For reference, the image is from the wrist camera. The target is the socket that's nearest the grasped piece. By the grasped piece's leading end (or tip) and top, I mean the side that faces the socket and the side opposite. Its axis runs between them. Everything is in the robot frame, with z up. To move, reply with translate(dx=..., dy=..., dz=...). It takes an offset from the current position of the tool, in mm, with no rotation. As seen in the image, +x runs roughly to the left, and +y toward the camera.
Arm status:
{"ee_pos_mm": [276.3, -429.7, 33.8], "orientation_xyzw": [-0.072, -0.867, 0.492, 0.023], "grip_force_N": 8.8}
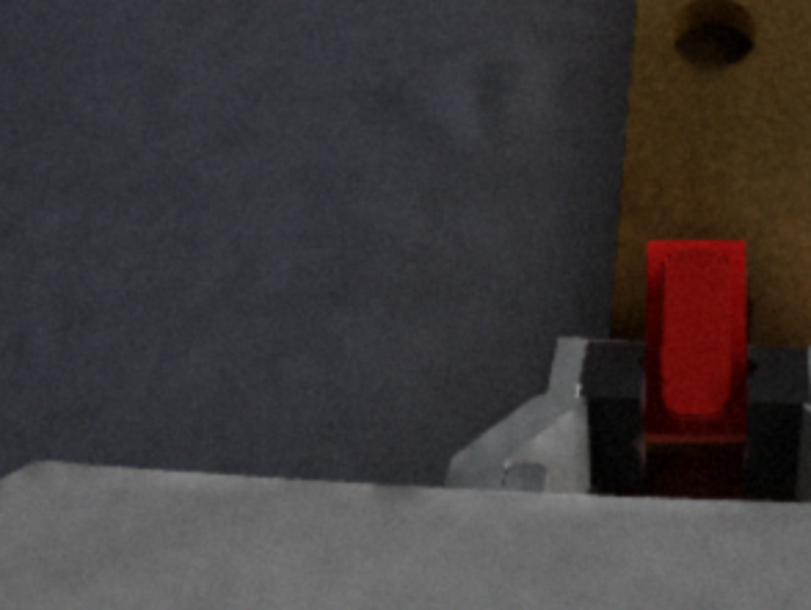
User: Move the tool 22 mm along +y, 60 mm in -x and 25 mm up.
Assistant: translate(dx=-60.0, dy=22.0, dz=25.0)

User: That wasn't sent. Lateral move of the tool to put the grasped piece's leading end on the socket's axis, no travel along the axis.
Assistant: translate(dx=-0.2, dy=-0.4, dz=0.0)
